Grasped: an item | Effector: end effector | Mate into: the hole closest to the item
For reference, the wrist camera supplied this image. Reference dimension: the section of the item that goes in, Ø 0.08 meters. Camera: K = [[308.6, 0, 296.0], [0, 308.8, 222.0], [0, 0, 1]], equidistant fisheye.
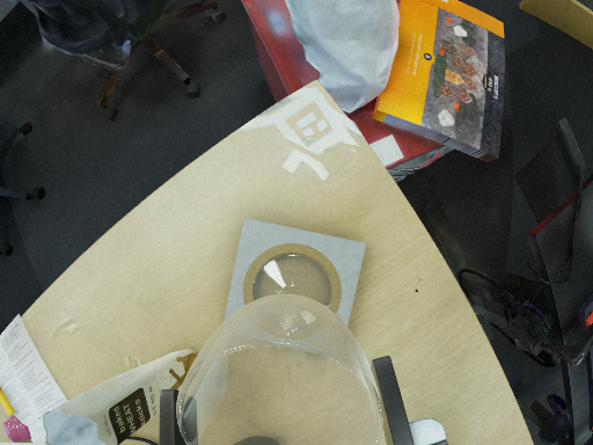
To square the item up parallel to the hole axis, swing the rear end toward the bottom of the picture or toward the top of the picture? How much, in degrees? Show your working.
Leading end at (291, 293)
50 mm back along its center line: (290, 308)
If it were straight, that would be at (289, 304)
The difference has a component of 4.0 px toward the bottom of the picture
At about 1.16 px/mm, that's 4.0 / 1.16 = 3.4 mm
Its rear end leans asin(3.4 / 50) = 4° that way, so its leading end points toward the top of the picture
Answer: up, 4 degrees
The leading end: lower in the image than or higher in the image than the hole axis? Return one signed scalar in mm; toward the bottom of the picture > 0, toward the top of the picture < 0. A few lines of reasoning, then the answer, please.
Leading end at (291, 293), hole at (291, 292)
Gap along the axis ≈ 4.8 mm
Pushed straight in, it lands at (292, 292)
Its miss has a component of 0.2 px toward the top of the picture
Scale that way ≈ 0.97 px/mm
Offset = 0.2 / 0.97 = 0.2 mm
Answer: -0.2
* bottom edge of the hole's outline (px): (291, 330)
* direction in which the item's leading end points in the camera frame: [0.01, -0.03, 1.00]
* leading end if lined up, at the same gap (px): (291, 293)
